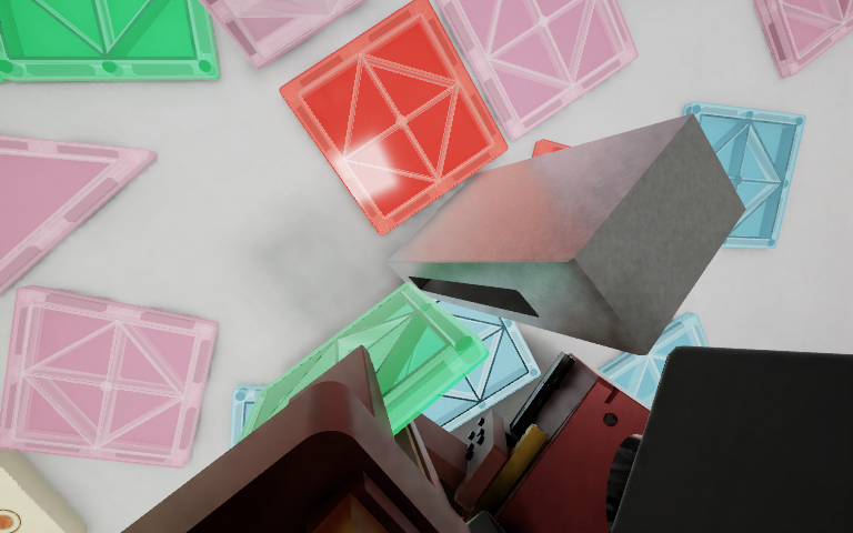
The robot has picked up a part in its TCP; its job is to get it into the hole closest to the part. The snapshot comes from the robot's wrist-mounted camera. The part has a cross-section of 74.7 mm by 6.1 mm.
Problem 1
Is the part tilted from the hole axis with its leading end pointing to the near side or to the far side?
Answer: Near side

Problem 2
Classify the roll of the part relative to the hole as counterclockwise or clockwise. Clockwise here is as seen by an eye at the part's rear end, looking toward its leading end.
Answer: Clockwise

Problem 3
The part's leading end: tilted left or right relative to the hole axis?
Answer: Right

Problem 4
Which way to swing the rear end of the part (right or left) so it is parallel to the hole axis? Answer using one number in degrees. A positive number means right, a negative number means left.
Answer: +10

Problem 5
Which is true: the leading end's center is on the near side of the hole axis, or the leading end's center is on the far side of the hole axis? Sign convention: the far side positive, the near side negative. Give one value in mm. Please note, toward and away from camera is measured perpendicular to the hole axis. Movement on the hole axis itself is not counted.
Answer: +5.9

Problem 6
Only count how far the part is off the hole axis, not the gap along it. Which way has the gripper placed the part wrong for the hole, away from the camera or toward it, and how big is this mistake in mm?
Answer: Away from the camera, 5.9 mm.
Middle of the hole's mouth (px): [451, 289]
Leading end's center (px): [437, 306]
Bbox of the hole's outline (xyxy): [407, 275, 541, 318]
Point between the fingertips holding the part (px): [347, 397]
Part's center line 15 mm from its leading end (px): [400, 334]
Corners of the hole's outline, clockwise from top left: [407, 275], [517, 289], [541, 318], [420, 290]
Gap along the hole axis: 5.8 mm
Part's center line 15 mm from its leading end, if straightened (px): [405, 340]
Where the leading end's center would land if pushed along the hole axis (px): [449, 293]
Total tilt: 11 degrees
